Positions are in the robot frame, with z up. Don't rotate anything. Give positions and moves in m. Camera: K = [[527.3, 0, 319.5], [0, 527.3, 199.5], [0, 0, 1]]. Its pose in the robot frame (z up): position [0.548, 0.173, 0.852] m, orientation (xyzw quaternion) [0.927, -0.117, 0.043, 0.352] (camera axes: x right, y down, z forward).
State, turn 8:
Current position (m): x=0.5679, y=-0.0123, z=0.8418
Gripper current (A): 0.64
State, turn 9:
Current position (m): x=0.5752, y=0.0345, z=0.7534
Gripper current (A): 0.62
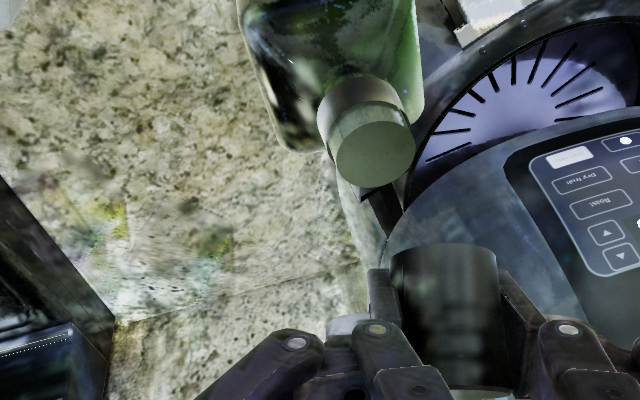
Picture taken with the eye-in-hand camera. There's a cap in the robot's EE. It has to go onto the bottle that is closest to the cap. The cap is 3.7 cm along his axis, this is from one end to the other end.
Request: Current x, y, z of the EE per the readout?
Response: x=0.5752, y=0.0345, z=0.7534

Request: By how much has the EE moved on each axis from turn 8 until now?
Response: x=0.0073, y=0.0468, z=-0.0884

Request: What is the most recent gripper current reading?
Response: 0.62 A
